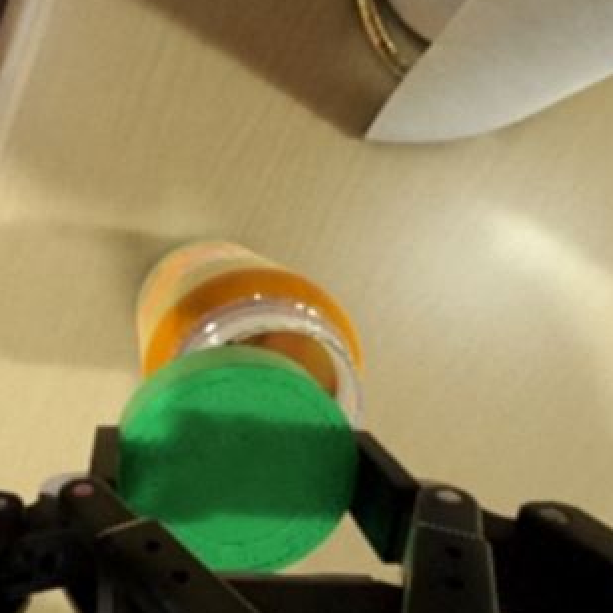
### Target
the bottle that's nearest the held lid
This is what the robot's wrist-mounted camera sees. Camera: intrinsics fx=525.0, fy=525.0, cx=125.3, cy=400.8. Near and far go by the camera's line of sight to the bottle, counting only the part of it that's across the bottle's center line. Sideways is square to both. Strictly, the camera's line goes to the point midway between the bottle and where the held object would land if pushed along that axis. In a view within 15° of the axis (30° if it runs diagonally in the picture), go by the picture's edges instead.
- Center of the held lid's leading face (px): (224, 453)
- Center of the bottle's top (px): (273, 414)
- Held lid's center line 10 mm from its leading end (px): (230, 468)
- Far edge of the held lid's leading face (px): (269, 534)
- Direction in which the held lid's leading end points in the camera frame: [0.00, -0.37, 0.93]
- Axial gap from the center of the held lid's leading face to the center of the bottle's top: 18.3 mm
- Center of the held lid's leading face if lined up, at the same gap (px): (288, 436)
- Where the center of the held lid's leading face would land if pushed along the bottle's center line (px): (215, 429)
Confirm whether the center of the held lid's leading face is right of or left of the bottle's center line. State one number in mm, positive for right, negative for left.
-19.8
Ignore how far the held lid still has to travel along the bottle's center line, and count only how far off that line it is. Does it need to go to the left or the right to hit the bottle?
right
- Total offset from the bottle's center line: 20.3 mm
